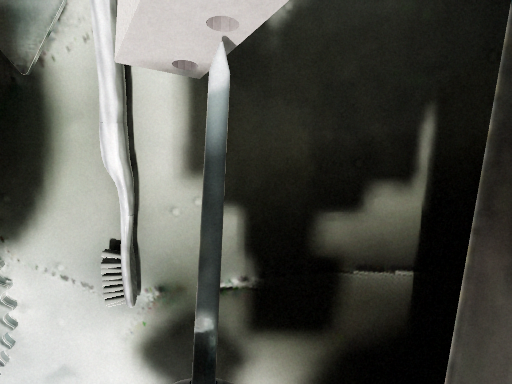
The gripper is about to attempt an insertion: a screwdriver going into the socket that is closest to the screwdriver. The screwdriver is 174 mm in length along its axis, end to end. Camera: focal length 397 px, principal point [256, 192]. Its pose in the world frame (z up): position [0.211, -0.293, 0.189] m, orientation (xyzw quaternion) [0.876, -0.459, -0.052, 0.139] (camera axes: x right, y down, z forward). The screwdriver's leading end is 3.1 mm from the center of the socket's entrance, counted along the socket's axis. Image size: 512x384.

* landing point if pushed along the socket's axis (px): [221, 30]
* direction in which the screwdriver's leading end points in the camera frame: [0.03, -0.98, 0.18]
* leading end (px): [221, 42]

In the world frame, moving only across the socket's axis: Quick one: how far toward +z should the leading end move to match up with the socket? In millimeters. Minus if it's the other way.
+3
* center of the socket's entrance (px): [222, 24]

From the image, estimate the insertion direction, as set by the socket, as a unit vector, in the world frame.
[0.79, 0.50, -0.35]
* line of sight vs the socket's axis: 63.7 degrees

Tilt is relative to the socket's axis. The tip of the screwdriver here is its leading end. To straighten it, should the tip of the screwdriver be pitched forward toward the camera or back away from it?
The tip should be pitched forward toward the camera.

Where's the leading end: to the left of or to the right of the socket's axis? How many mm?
0 mm

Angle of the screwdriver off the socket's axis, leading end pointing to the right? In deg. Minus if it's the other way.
+0.3

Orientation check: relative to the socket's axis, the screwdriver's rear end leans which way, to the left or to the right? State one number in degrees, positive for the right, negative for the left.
-0.3

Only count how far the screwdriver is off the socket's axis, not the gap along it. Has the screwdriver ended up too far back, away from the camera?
Yes

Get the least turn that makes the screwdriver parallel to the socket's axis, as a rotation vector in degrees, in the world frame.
[4, -6, 0]

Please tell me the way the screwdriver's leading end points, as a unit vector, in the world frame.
[0.75, 0.48, -0.46]
